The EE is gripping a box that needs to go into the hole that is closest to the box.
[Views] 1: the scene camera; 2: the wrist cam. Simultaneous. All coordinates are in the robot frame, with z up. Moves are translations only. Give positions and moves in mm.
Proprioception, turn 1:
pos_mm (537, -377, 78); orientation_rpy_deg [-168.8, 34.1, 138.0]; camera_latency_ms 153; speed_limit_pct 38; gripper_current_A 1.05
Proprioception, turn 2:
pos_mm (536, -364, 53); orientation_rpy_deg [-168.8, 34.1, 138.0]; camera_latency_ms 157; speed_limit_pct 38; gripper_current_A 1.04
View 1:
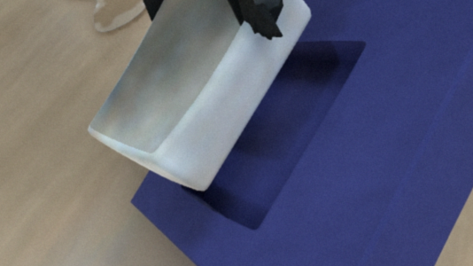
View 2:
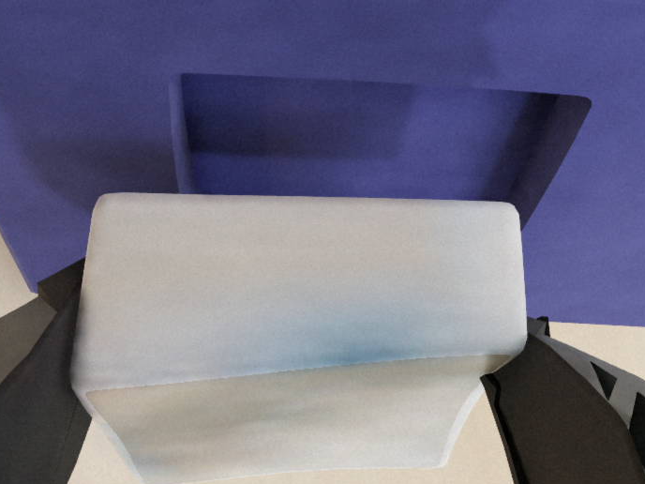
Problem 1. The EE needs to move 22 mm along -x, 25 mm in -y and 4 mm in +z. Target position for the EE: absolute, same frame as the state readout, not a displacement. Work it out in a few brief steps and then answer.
Now at (536, -364, 53)
Move by (-22, -25, 4)
x: 536 - 22 = 514
y: -364 - 25 = -389
z: 53 + 4 = 57
Answer: (514, -389, 57)
